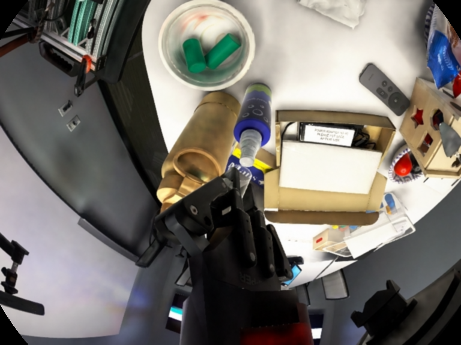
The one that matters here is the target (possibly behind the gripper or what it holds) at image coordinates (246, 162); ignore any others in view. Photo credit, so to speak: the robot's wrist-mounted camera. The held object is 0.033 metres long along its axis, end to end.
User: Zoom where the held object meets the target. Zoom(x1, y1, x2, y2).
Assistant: zoom(200, 130, 300, 230)
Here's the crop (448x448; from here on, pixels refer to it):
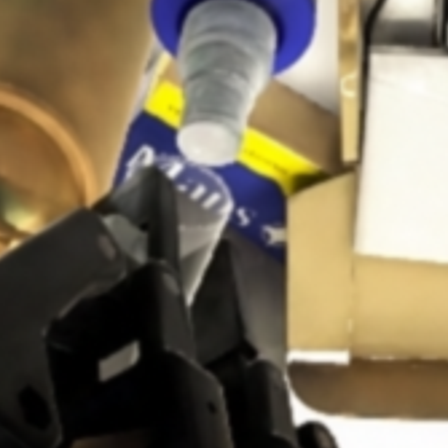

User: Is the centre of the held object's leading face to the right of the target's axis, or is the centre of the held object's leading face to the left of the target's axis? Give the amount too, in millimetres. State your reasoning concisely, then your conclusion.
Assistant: Leading end at (178, 193), target at (209, 144)
Gap along the axis ≈ 17.1 mm
Pushed straight on, it lands at (189, 144)
Its miss has a component of 19.7 px to the left
Scale that way ≈ 3.82 px/mm
Offset = 19.7 / 3.82 = 5.2 mm
Answer: 5.2 mm left

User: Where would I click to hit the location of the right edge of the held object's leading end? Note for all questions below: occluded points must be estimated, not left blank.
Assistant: (231, 208)

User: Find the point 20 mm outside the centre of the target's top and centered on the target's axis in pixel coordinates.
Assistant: (197, 202)

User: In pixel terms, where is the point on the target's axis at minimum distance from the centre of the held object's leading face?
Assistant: (199, 193)
